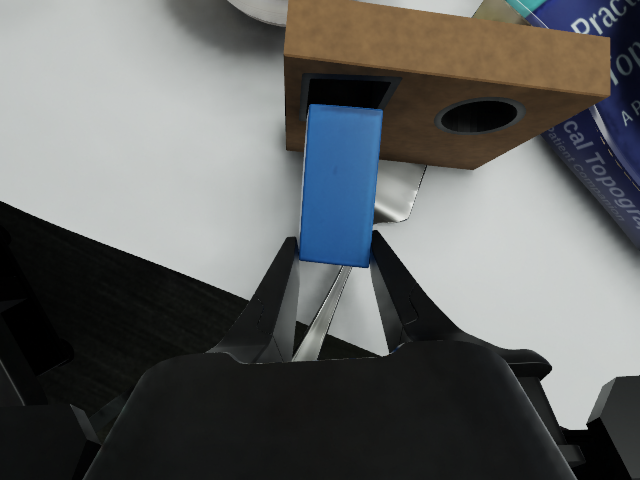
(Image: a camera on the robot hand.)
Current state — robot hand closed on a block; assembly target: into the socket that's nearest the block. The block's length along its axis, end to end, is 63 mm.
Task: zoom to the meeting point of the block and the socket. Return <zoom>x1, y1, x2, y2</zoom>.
<zoom>210, 30, 490, 310</zoom>
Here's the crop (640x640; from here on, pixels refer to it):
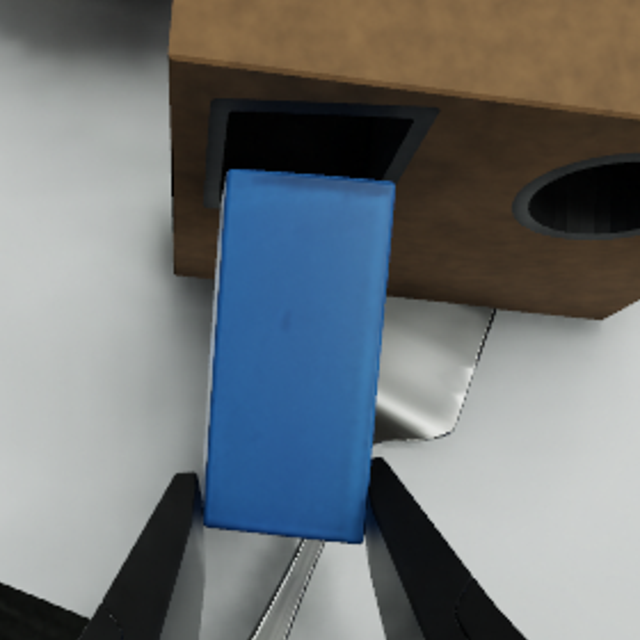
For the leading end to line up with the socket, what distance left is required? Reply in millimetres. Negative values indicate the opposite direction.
-0.7
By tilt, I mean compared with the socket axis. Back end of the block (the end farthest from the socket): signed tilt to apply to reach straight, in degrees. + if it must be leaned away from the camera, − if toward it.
-11°
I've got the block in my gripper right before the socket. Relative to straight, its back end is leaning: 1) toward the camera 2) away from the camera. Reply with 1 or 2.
2
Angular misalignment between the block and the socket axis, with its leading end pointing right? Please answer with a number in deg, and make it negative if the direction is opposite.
+1
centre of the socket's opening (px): (304, 165)
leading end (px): (298, 194)
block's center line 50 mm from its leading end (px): (276, 455)
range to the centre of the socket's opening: 15.9 cm
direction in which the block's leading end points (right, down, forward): [0.08, -0.99, -0.11]
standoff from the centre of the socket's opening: 4.4 mm
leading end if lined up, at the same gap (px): (303, 187)
